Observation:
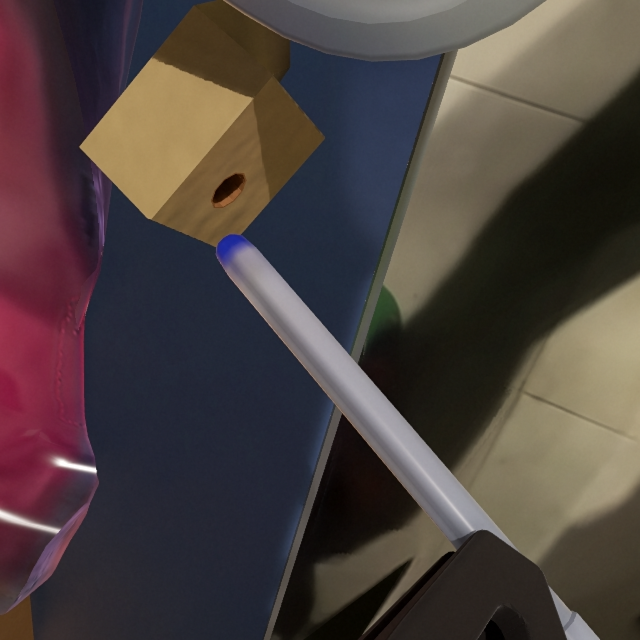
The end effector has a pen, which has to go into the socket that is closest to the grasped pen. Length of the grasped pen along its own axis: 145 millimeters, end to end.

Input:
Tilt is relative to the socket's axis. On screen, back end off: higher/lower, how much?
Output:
Lower, 4°
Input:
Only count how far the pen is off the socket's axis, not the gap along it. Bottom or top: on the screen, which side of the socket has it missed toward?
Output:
bottom
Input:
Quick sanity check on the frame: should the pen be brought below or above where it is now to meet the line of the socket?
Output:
Above
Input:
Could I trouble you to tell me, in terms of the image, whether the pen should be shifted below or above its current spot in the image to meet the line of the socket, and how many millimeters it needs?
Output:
Above, 8.9 mm
